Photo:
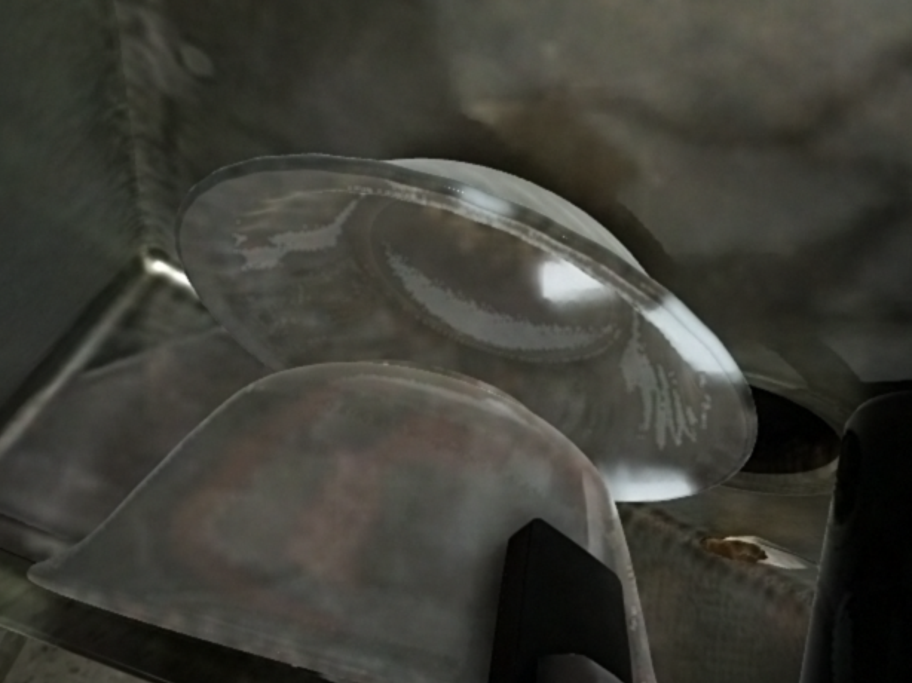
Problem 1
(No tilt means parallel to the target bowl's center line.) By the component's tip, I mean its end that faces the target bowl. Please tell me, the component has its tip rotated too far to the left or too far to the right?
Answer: Too far to the left.
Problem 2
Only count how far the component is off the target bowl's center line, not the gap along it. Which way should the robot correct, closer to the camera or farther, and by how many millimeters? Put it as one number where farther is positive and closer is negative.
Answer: +12 mm
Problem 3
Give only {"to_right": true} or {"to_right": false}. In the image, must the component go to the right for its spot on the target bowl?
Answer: {"to_right": false}
